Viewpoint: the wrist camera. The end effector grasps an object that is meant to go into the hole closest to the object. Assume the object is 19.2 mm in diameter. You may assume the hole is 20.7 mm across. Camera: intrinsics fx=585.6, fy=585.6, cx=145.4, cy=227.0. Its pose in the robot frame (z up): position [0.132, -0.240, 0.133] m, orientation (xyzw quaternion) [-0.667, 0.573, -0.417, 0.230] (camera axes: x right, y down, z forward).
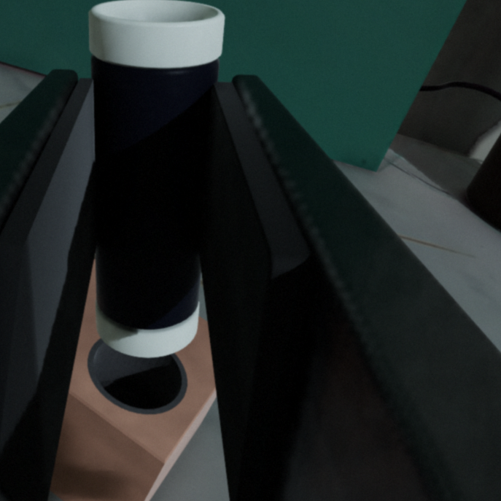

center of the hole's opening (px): (138, 370)
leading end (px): (146, 324)
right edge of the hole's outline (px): (180, 389)
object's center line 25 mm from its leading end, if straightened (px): (190, 220)
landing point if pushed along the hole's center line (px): (115, 398)

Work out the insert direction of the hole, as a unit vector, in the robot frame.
[0.00, 0.00, -1.00]

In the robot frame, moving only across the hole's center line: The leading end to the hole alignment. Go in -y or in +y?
-y

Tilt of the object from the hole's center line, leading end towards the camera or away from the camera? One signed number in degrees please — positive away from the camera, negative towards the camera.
-0.1

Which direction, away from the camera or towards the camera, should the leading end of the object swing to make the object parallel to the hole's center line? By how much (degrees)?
0.1° away

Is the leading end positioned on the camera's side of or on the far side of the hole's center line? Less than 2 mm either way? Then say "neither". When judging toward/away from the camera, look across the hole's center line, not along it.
camera's side

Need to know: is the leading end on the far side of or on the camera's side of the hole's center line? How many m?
0.010 m to the camera's side

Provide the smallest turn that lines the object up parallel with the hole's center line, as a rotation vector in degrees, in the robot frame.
[16, -5, 0]

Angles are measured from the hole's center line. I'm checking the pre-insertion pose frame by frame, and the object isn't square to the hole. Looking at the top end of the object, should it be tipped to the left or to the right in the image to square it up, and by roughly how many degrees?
To the right, about 16.3°

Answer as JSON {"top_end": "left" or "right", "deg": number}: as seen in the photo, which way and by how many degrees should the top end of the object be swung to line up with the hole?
{"top_end": "right", "deg": 16.3}
